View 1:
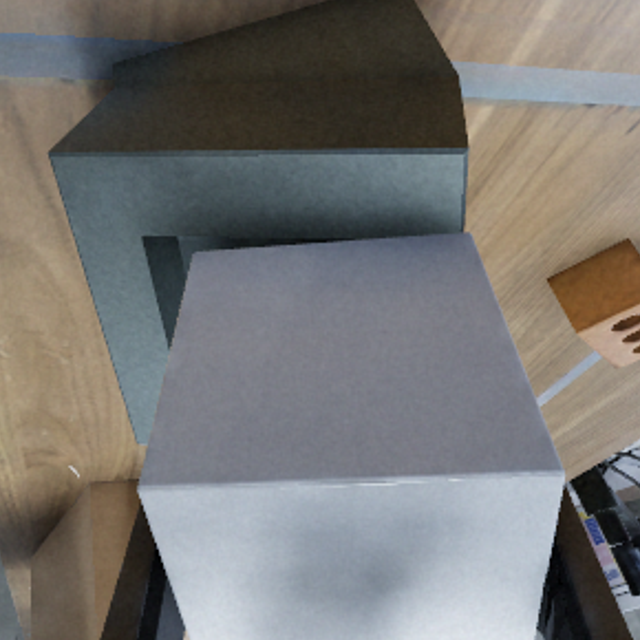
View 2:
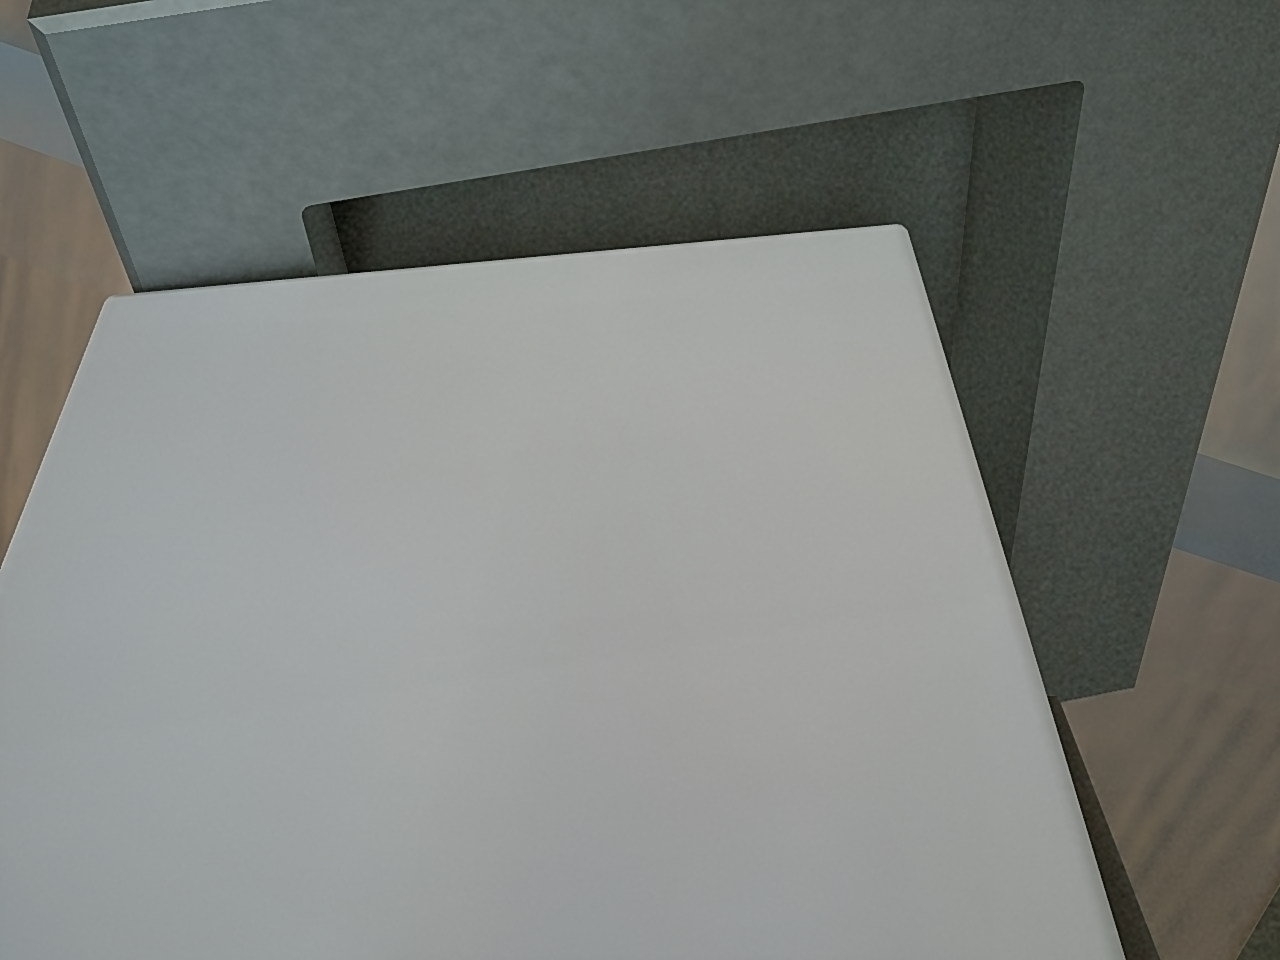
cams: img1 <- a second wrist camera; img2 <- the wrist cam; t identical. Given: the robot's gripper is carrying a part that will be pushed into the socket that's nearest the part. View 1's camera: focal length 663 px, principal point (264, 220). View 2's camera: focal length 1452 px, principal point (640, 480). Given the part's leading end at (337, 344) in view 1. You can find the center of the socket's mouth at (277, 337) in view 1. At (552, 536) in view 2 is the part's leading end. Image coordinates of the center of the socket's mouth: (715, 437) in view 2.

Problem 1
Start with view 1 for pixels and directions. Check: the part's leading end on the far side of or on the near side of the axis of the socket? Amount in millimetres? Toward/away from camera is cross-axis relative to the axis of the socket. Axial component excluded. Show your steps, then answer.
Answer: View 1: leading end at (337, 344), socket at (277, 337)
View 2: leading end at (552, 536), socket at (715, 437)
Let g be the gap along the axis, d the offset away from view 1's camera, and s the offset to the right in view 1
s ≈ 16.1 mm
In view 1 it looks -2.5 mm out along the axis: 0.69 g + 0.72 d - 0.05 s = -2.5
In view 2 it looks 4.1 mm out along the axis: 0.69 g - 0.66 d - 0.3 s = 4.1
Solving: g = 5.6 mm, d = -7.7 mm
=> 7.7 mm to the near side
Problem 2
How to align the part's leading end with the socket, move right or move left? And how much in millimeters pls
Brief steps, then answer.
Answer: Leading end at (337, 344), socket at (277, 337)
Gap along the axis ≈ 5.5 mm
Pushed straight in, it lands at (339, 329)
Its miss has a component of 59.6 px right
Scale that way ≈ 3.7 px/mm
Offset = 59.6 / 3.7 = 16.1 mm
=> 16.1 mm left
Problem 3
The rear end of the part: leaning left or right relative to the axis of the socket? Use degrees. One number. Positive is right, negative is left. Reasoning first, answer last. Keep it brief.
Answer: Leading end at (337, 344)
50 mm back along its center line: (349, 520)
If it were straight, that would be at (311, 516)
The difference has a component of 37.5 px right
At about 5.14 px/mm, that's 37.5 / 5.14 = 7.3 mm
Its rear end leans asin(7.3 / 50) = 8° that way, so its leading end points left
=> 8
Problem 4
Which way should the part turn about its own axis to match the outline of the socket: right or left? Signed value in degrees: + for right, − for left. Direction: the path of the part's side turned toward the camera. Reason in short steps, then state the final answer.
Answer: Across its leading end, its midline runs from (214, 351) to (465, 336)
Matched to the socket, that would run from (213, 350) to (465, 337)
So it's rolled about 1° left
=> 1
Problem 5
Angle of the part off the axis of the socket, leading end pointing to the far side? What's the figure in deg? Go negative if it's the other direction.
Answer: 1
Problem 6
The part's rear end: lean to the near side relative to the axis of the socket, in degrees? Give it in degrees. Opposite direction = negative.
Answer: 1
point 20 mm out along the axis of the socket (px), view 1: (262, 391)
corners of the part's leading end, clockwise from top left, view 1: (192, 250), (471, 230), (460, 423), (231, 433)
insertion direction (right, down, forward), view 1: [0.19, -0.53, 0.83]
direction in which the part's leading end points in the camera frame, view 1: [0.05, -0.54, 0.84]
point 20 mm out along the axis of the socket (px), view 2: (765, 586)
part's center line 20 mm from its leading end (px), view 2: (550, 703)
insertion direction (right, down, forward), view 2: [-0.18, -0.68, 0.71]
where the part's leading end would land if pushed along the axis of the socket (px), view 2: (544, 497)
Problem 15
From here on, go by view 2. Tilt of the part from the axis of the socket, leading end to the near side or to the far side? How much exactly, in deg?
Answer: 2° to the far side
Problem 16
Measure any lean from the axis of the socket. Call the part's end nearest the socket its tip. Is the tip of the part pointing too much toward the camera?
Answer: No
